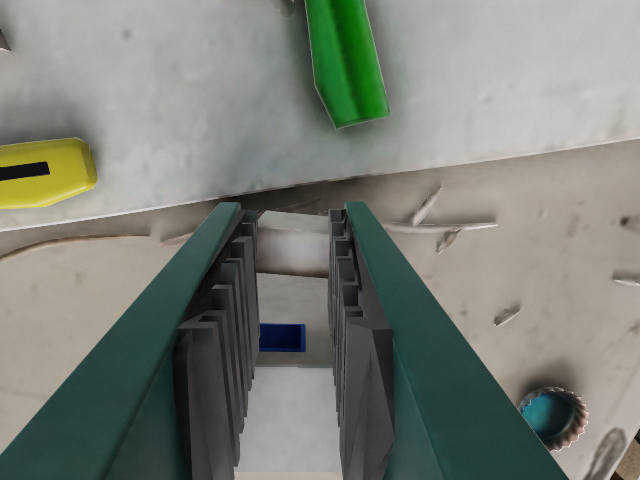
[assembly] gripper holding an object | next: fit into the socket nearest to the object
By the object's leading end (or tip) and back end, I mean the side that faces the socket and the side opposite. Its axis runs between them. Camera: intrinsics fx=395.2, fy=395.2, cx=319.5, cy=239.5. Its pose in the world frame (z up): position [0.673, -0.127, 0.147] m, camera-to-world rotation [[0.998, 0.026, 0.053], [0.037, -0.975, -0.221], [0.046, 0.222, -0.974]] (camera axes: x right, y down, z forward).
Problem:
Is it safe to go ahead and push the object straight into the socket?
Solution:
No. Swing the object's back end 8° away from the camera, pivoting on its leading end. Twist it 9° counterclockwise, as seen from its back end. Shift the object 8.5 mm left and 1.1 mm away from the camera. Then push it straight in.
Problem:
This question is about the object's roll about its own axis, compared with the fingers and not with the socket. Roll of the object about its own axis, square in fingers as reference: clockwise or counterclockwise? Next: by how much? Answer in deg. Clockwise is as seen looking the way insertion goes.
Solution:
10° clockwise
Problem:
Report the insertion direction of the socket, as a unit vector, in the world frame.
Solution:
[0.00, -1.00, 0.00]
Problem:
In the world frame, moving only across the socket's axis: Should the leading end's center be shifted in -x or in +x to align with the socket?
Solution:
-x
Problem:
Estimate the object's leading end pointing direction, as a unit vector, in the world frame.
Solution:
[0.01, -0.99, -0.14]
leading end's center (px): (296, 265)
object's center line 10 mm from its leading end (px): (297, 221)
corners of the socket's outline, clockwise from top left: (218, 323), (301, 325), (301, 350), (206, 349)
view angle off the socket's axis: 64°
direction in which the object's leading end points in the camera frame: [-0.03, 0.93, 0.36]
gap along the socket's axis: 17.0 mm
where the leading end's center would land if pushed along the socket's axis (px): (295, 338)
